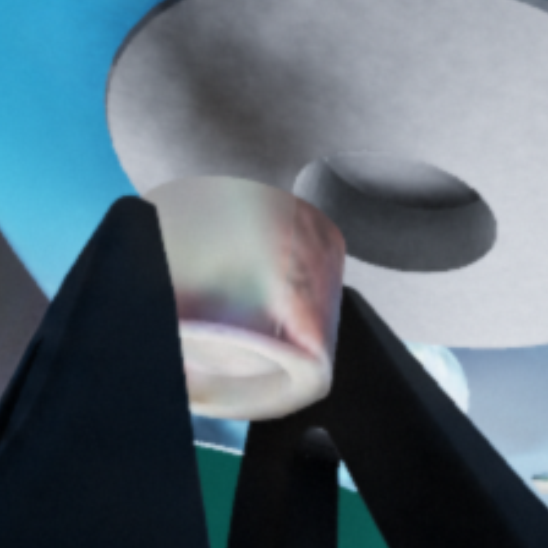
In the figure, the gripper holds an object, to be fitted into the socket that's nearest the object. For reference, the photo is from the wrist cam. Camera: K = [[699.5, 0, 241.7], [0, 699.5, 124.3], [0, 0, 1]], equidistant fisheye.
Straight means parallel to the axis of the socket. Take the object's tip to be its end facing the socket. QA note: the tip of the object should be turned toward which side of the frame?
Right
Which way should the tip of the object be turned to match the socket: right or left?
Right
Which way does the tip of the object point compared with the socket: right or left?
Left
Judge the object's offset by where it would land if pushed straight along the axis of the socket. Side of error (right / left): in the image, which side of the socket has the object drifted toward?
Left
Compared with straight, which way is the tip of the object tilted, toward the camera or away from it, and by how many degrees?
Away from the camera, 4°
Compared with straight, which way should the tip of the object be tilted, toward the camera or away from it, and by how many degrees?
Toward the camera, 4°
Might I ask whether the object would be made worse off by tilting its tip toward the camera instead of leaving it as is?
No
